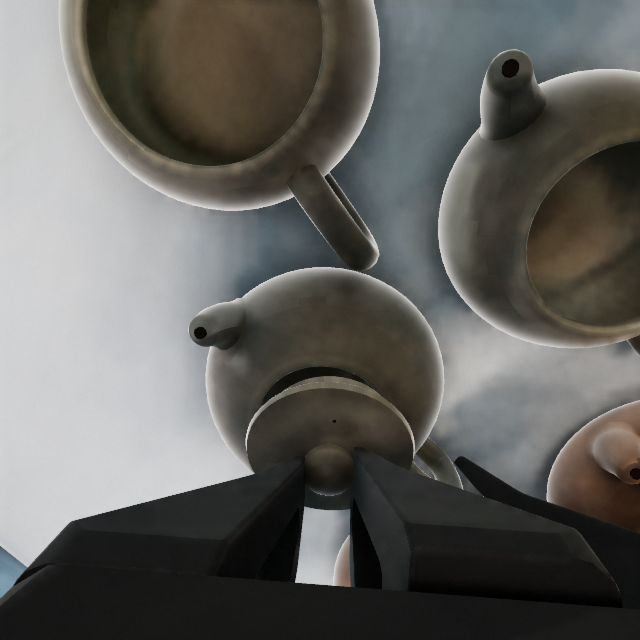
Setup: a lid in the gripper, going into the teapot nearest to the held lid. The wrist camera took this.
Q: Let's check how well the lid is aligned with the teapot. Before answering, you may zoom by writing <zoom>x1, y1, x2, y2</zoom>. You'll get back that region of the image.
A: <zoom>190, 270, 480, 560</zoom>
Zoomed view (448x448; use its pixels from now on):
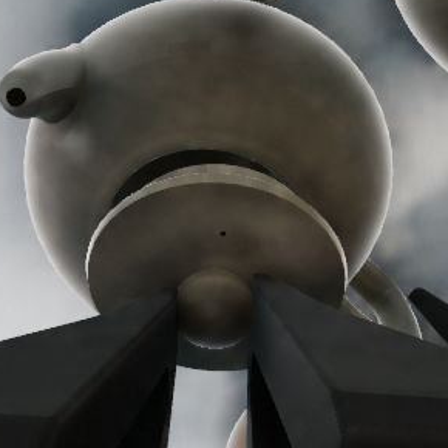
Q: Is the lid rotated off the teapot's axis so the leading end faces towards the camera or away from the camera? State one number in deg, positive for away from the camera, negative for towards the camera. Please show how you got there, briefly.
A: If it were straight, the lid would be seen about 36° from end-on
It's seen about 42° from end-on
Its tail end leans 42 - 36 = 6° away from the camera, so its leading end points towards the camera
Answer: -6
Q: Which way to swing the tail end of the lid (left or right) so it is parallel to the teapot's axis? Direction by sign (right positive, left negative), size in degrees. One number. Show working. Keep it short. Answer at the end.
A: Leading end at (217, 242)
20 mm back along its center line: (213, 329)
If it were straight, that would be at (214, 318)
The difference has a component of 0.8 px left
At about 6.34 px/mm, that's 0.8 / 6.34 = 0.1 mm
Its tail end leans asin(0.1 / 20) = 0° that way
Answer: 0
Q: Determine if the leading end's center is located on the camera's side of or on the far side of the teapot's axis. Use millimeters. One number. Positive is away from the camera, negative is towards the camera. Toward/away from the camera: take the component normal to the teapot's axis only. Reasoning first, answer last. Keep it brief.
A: Leading end at (217, 242), teapot at (204, 239)
Gap along the axis ≈ 8.3 mm
Pushed straight in, it lands at (218, 216)
Its miss has a component of 23.9 px towards the camera
Scale that way ≈ 4.32 px/mm
Offset = 23.9 / 4.32 = 5.5 mm
Answer: -5.5
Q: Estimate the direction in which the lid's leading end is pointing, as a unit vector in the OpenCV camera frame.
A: [0.05, -0.49, 0.87]
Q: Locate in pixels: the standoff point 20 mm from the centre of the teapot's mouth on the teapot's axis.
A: (199, 309)
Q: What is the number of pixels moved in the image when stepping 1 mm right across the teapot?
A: 5.1
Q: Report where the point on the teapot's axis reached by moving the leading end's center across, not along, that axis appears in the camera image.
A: (202, 266)
